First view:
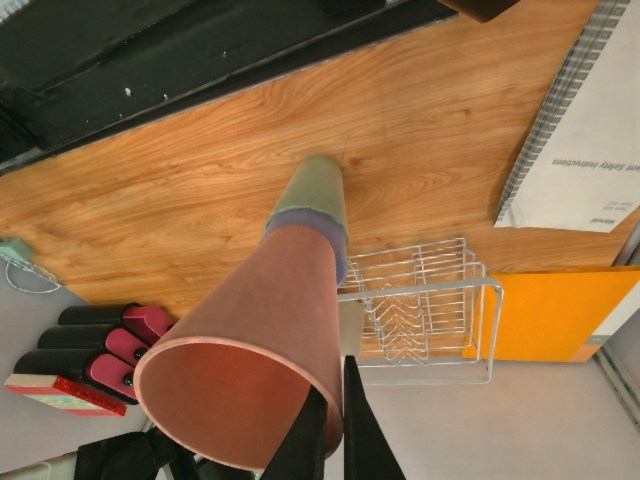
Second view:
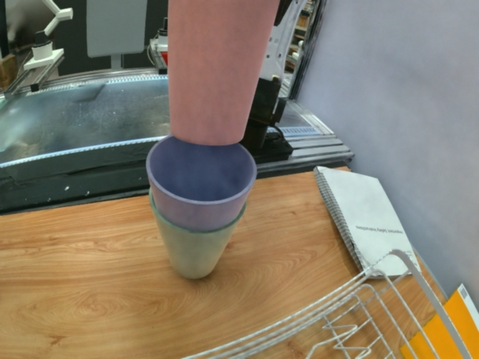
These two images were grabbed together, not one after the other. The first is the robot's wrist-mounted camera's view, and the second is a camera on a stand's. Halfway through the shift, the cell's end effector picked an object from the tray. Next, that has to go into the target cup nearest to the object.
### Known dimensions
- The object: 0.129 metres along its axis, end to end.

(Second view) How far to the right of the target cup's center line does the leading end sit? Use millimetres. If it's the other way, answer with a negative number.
1

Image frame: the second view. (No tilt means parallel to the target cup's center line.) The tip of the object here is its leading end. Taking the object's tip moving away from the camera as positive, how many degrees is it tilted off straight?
-17°

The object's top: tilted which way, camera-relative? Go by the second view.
Away from the camera.

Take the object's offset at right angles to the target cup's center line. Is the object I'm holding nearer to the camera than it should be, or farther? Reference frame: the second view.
It's farther than it should be.

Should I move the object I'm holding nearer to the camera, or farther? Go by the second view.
I should move it nearer.
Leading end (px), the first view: x=298, y=257
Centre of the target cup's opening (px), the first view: x=299, y=268
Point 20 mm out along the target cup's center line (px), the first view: x=296, y=286
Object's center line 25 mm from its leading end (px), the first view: x=292, y=274
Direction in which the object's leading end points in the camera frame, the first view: [0.13, -0.45, 0.88]
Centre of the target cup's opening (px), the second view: x=202, y=161
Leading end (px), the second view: x=206, y=134
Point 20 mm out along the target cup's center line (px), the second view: x=204, y=140
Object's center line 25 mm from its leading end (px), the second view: x=209, y=105
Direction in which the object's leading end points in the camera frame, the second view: [-0.14, 0.89, 0.44]
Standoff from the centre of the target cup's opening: 9 mm
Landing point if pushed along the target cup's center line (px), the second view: x=205, y=142
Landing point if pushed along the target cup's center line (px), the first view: x=300, y=249
